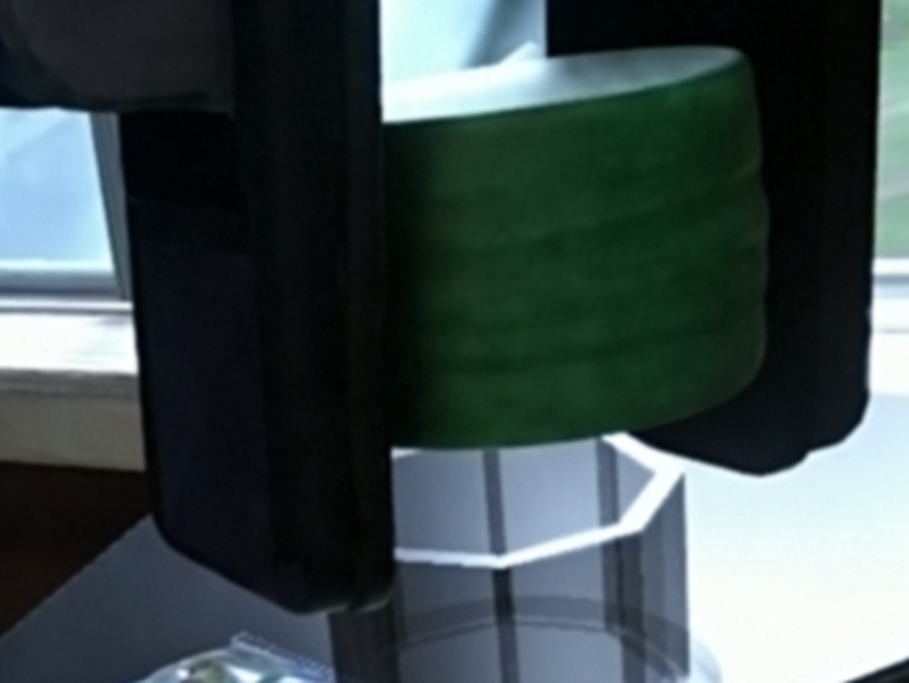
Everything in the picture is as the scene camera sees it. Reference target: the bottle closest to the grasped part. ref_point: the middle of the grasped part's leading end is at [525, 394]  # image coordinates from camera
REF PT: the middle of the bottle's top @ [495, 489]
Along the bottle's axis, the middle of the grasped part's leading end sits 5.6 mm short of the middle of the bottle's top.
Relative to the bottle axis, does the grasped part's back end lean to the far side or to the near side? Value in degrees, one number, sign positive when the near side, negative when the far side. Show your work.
If it were straight, the grasped part would be seen about 69° from end-on
It's seen about 76° from end-on
Its back end leans 76 - 69 = 7° to the far side, so its leading end points to the near side
=> -7
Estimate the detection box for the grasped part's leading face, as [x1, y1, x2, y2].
[302, 338, 764, 458]
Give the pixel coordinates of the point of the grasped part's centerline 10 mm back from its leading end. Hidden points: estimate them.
[515, 220]
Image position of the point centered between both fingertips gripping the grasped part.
[509, 498]
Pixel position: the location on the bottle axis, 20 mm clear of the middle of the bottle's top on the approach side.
[471, 154]
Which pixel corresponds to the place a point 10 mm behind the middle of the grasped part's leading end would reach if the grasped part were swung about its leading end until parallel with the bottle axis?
[515, 225]
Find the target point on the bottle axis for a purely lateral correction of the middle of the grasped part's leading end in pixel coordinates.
[488, 400]
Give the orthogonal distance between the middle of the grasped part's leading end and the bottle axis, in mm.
2.1
